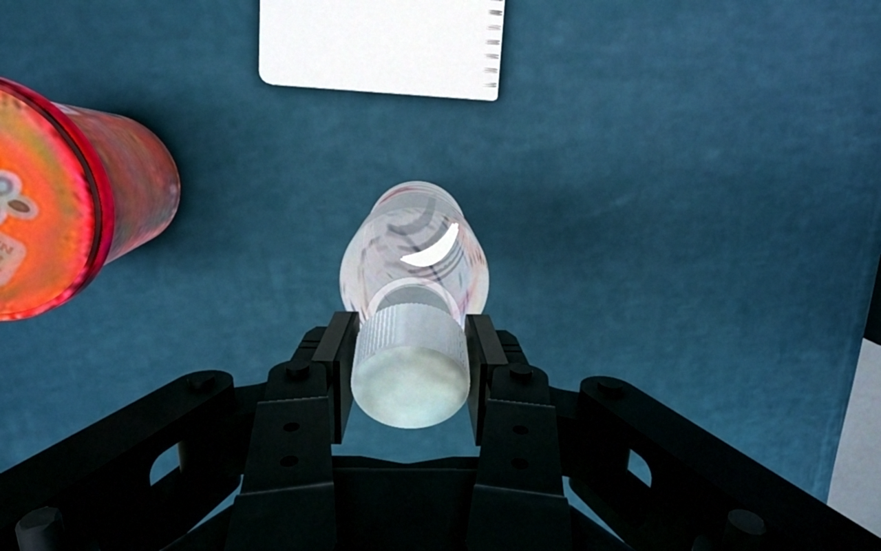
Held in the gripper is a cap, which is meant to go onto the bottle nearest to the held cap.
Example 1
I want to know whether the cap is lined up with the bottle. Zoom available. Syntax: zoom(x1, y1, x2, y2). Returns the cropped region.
zoom(310, 230, 500, 420)
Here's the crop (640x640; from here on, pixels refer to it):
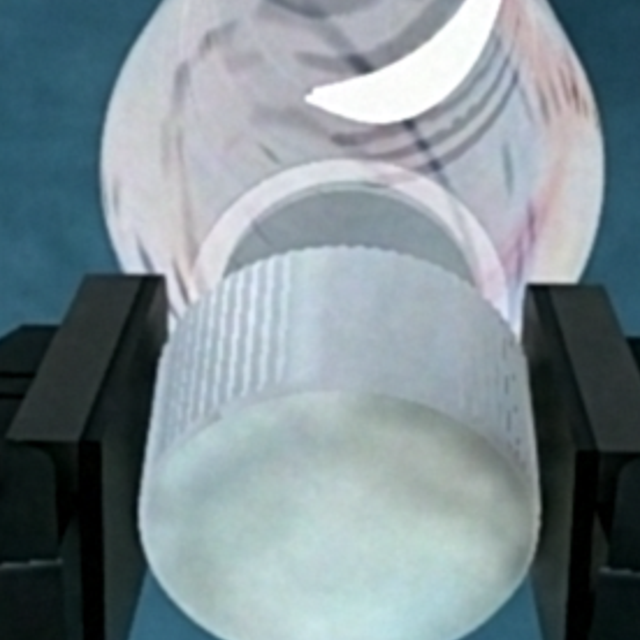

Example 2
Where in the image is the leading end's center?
(344, 392)

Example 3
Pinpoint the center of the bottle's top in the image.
(347, 316)

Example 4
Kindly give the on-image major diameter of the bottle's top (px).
325

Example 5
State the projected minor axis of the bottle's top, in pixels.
302

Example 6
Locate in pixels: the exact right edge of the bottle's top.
(509, 321)

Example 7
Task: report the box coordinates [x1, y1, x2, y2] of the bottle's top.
[186, 161, 508, 463]

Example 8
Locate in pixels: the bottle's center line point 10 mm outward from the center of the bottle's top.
(346, 353)

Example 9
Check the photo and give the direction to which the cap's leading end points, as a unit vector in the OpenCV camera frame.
[-0.03, -0.55, 0.83]

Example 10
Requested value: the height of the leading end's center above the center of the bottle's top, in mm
20

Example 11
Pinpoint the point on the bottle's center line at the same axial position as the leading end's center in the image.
(344, 394)

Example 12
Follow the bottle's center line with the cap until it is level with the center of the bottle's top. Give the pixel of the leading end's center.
(347, 314)

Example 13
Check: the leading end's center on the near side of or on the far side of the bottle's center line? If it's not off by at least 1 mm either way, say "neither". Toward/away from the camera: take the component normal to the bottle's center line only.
neither

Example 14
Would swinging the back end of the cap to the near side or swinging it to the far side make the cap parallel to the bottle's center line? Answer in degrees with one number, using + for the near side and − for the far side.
19

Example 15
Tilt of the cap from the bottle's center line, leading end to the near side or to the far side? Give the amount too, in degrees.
19 degrees to the near side

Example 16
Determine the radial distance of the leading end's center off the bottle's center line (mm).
0
